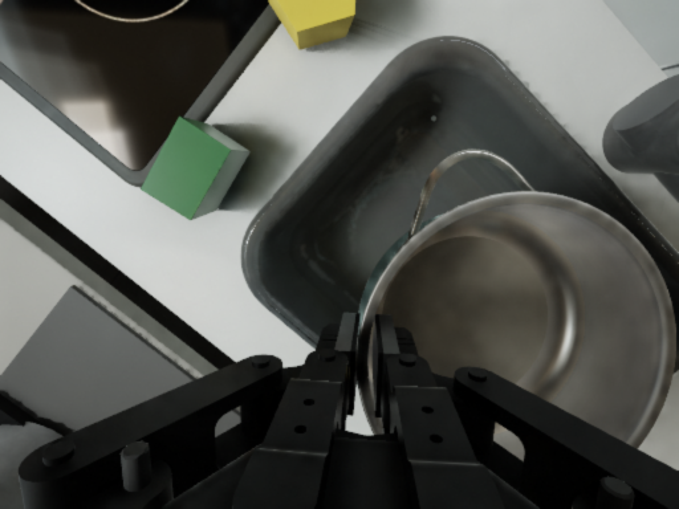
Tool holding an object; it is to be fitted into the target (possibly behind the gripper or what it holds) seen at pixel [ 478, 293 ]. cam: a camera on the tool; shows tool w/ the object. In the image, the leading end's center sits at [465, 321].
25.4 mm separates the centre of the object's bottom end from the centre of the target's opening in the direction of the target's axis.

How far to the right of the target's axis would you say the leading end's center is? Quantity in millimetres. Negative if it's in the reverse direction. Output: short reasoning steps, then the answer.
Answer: Leading end at [465, 321], target at [478, 293]
Gap along the axis ≈ 25.4 mm
Pushed straight in, it lands at [452, 303]
Its miss has a component of 25.7 px to the left
Scale that way ≈ 1.79 px/mm
Offset = 25.7 / 1.79 = 14.4 mm
=> -14.4
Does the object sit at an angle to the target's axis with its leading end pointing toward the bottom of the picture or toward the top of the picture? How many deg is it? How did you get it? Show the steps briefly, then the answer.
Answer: Leading end at [465, 321]
50 mm back along its center line: [517, 355]
If it were straight, that would be at [504, 373]
The difference has a component of 17.3 px toward the top of the picture
At about 2.43 px/mm, that's 17.3 / 2.43 = 7.1 mm
Its back end leans asin(7.1 / 50) = 8° that way, so its leading end points toward the bottom of the picture
=> 8° down
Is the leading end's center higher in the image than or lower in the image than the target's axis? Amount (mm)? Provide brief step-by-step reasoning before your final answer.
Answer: Leading end at [465, 321], target at [478, 293]
Gap along the axis ≈ 25.4 mm
Pushed straight in, it lands at [452, 303]
Its miss has a component of 9.8 px toward the bottom of the picture
Scale that way ≈ 1.69 px/mm
Offset = 9.8 / 1.69 = 5.8 mm
=> 5.8 mm lower
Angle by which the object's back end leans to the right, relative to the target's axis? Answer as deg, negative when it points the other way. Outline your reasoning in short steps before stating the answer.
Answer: Leading end at [465, 321]
50 mm back along its center line: [517, 355]
If it were straight, that would be at [504, 373]
The difference has a component of 11.3 px to the right
At about 2.68 px/mm, that's 11.3 / 2.68 = 4.2 mm
Its back end leans asin(4.2 / 50) = 5° that way, so its leading end points to the left
=> +5
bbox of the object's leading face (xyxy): [367, 222, 559, 415]
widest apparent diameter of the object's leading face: 197 px
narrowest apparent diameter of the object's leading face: 187 px
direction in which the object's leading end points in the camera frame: [-0.07, -0.09, 0.99]
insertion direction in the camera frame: [0.01, -0.23, 0.97]
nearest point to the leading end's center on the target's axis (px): [495, 310]
